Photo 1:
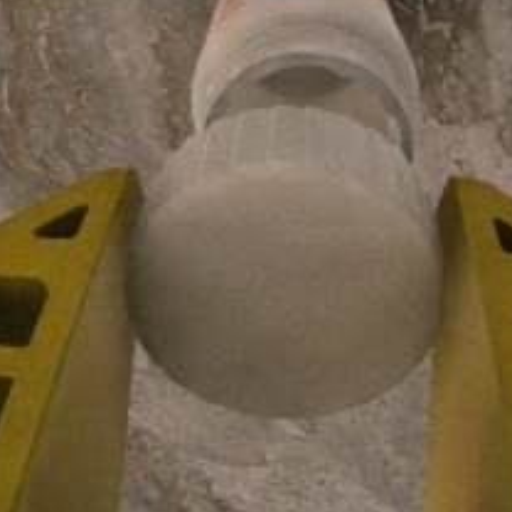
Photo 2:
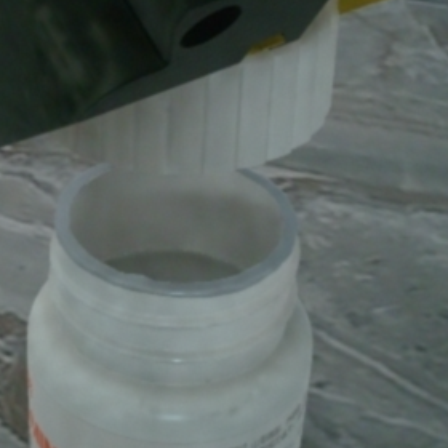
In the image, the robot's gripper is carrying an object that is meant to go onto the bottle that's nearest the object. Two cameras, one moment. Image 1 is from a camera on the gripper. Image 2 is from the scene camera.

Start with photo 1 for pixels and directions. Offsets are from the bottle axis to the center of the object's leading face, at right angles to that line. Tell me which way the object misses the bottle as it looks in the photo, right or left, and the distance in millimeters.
Left, 2.9 millimeters

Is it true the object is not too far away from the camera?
No
